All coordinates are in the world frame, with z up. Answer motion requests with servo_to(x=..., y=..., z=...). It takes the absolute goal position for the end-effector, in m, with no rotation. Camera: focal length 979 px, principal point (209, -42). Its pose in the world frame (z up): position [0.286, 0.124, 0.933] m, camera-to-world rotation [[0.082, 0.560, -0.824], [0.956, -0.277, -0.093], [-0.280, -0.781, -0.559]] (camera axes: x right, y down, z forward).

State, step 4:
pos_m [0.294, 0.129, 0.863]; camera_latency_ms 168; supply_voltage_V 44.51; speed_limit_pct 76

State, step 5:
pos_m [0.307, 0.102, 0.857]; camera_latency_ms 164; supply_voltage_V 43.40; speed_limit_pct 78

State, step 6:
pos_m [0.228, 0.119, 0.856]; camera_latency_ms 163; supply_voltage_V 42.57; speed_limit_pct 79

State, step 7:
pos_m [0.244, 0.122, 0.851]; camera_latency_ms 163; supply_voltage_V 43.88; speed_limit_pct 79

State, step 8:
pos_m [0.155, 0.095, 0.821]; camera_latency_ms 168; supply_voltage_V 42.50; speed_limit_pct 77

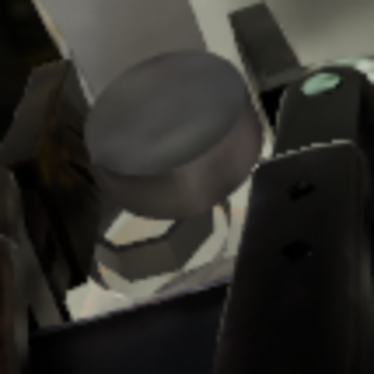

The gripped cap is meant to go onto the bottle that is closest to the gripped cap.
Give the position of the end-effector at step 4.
[0.294, 0.129, 0.863]
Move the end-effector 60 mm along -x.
servo_to(x=0.095, y=0.095, z=0.821)
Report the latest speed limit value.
77%
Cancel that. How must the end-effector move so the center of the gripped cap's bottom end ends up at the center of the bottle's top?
servo_to(x=0.159, y=0.086, z=0.818)
